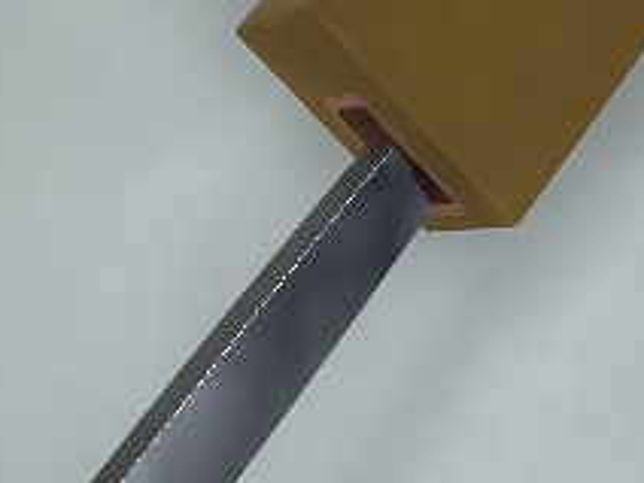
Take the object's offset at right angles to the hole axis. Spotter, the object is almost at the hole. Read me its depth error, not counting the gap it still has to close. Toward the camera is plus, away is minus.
+10.3 mm
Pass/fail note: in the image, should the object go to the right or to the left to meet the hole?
To the left
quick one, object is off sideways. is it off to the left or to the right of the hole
to the right
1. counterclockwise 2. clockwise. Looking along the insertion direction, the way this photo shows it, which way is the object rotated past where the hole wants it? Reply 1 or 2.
2
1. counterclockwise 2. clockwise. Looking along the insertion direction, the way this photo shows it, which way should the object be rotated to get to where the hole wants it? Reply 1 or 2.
1
